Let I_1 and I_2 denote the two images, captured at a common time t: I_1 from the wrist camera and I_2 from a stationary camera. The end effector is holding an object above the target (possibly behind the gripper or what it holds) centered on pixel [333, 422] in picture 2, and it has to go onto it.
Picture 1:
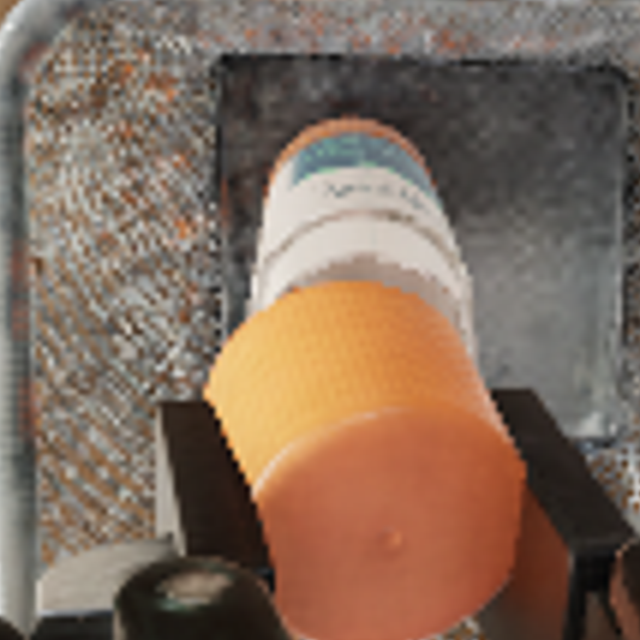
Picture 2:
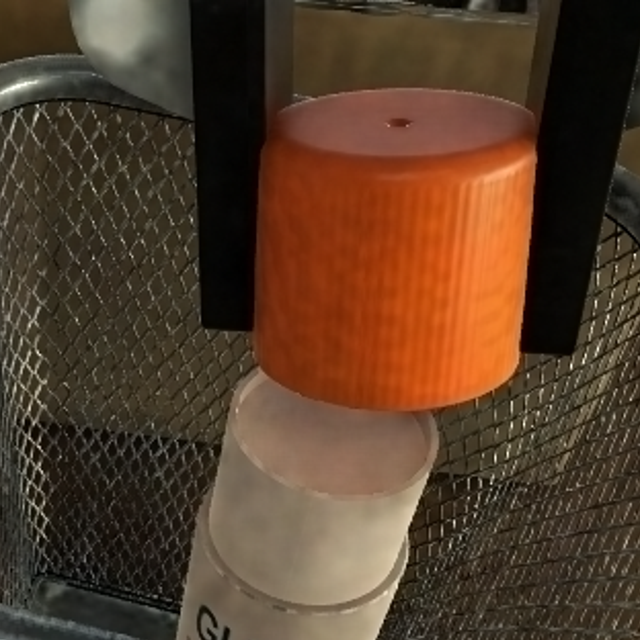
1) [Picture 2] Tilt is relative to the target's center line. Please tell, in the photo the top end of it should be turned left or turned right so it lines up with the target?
right
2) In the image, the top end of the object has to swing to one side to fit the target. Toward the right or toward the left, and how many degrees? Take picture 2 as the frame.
Toward the right, 11°
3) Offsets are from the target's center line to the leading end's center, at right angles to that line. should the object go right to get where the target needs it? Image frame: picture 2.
no
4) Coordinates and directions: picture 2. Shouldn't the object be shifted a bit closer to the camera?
Yes
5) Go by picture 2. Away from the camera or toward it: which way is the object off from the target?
away
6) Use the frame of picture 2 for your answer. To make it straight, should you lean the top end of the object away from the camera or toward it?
toward
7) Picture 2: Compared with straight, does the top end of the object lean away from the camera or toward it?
away
